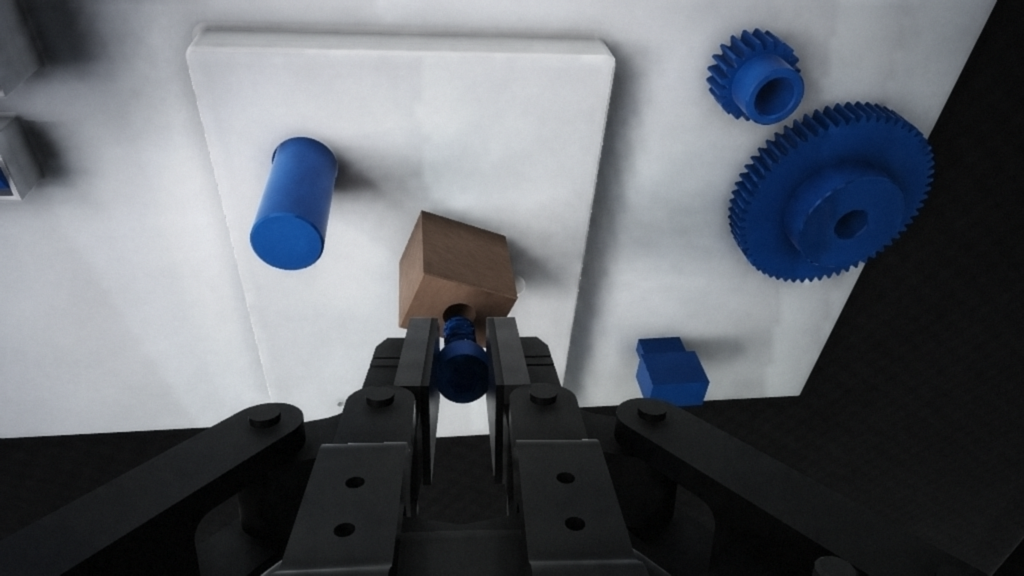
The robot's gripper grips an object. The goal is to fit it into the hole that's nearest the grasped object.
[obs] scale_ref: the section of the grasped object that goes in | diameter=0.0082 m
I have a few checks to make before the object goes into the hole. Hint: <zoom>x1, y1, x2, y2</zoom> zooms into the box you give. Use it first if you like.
<zoom>360, 230, 560, 430</zoom>
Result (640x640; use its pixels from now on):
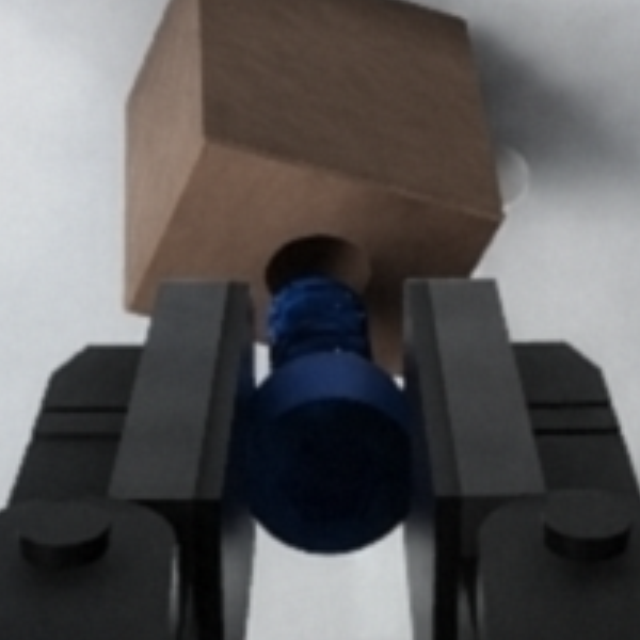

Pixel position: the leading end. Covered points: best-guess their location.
[317, 319]

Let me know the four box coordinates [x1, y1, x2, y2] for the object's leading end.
[267, 273, 367, 365]

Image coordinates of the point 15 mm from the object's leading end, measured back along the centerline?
[324, 397]

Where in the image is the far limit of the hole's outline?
[320, 313]

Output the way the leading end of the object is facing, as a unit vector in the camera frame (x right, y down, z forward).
[-0.11, -0.34, 0.93]

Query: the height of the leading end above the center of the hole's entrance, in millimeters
4

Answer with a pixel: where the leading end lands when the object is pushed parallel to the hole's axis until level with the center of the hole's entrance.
[314, 289]

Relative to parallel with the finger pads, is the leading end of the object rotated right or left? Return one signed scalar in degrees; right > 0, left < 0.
-3

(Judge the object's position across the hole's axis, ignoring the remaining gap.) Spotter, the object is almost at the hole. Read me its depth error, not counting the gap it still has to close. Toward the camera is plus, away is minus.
-2 mm

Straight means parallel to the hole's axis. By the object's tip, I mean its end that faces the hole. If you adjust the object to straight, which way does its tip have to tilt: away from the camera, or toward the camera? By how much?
Toward the camera, 19 degrees

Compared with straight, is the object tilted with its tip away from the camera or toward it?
It's tilted with its tip away from the camera.
